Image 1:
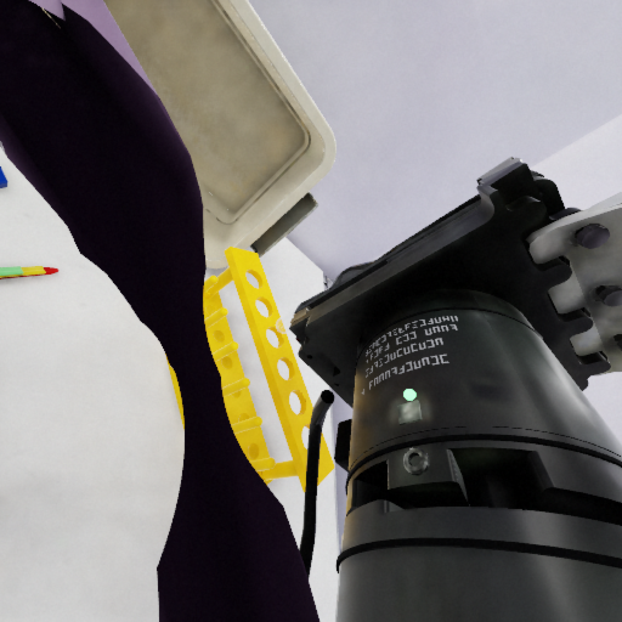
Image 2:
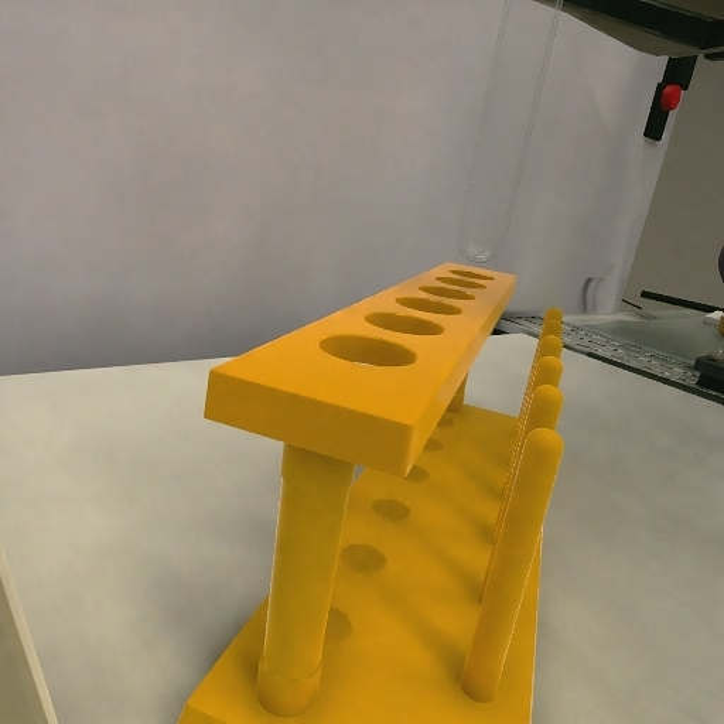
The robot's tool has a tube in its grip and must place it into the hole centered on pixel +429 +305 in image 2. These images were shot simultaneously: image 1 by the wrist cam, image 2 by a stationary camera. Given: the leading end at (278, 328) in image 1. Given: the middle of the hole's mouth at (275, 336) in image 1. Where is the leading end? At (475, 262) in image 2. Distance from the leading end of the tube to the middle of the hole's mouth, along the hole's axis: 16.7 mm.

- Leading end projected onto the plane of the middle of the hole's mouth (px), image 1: (265, 335)
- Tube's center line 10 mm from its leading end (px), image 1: (286, 324)
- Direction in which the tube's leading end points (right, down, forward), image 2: [-0.16, 0.93, 0.33]
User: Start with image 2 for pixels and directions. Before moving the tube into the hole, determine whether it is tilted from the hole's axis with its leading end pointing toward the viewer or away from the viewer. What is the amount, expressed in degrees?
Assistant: Away, 1 deg
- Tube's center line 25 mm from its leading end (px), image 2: (494, 178)
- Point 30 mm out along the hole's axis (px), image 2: (446, 212)
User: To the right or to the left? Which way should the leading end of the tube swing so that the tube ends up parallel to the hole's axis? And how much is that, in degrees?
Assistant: Right, 1 deg
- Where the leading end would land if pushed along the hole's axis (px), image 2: (464, 314)
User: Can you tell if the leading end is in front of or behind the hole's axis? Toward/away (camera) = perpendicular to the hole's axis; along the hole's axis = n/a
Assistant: In front
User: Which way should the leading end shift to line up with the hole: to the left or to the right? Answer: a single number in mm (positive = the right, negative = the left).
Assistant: -11.6
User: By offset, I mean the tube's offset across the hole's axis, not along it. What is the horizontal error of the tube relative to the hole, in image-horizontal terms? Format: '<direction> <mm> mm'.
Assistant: right 11.6 mm
